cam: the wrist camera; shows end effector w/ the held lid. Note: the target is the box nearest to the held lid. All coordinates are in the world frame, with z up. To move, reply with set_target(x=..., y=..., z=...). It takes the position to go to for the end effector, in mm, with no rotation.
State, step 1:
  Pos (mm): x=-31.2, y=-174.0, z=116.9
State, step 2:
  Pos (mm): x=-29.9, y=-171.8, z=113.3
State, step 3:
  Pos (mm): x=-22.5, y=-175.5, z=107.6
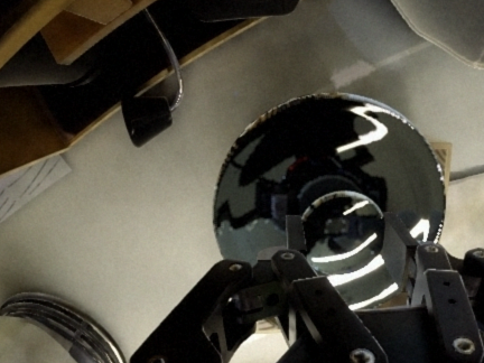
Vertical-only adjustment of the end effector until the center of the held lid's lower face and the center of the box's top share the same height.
set_target(x=-22.5, y=-175.5, z=93.1)
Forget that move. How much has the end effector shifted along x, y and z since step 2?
x=7.4, y=-3.7, z=-5.7
